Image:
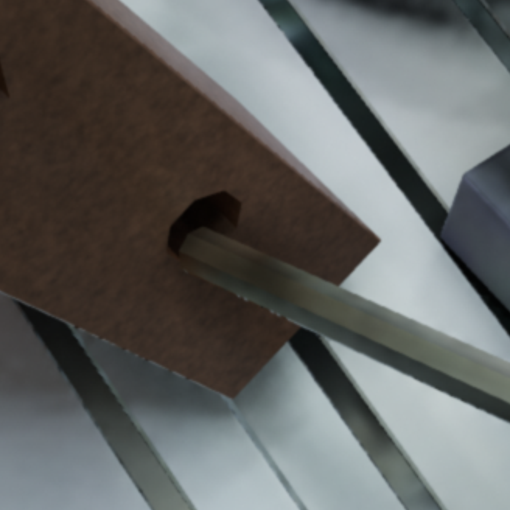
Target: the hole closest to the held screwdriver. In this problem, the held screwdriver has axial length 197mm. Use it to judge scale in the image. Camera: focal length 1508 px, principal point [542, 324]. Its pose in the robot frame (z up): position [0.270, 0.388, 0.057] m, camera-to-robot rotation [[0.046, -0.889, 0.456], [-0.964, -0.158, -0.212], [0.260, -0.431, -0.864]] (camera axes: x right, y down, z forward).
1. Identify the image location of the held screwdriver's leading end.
[197, 250]

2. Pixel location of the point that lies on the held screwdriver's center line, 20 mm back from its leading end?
[324, 308]

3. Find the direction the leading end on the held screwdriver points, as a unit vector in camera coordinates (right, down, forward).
[-0.81, -0.34, 0.48]

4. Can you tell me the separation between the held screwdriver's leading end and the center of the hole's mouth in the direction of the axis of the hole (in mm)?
1

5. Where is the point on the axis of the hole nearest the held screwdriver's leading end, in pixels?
[210, 234]

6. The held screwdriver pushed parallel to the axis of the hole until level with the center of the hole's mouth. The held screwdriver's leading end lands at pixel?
[190, 243]

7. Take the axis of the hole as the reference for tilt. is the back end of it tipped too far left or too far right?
right

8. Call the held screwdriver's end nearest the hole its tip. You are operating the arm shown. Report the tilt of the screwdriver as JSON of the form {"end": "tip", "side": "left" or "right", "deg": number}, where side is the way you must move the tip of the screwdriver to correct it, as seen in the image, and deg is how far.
{"end": "tip", "side": "right", "deg": 17}

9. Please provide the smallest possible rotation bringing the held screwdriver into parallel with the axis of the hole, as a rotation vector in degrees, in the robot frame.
[8, -13, -12]

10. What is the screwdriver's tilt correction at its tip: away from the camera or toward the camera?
The tip needs 9° toward the camera.

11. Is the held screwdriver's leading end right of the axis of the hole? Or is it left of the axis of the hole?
Left

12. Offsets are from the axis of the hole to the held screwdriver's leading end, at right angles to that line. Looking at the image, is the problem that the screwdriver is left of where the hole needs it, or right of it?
It's left of it.

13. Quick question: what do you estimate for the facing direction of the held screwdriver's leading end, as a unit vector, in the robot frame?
[0.49, 0.73, -0.48]
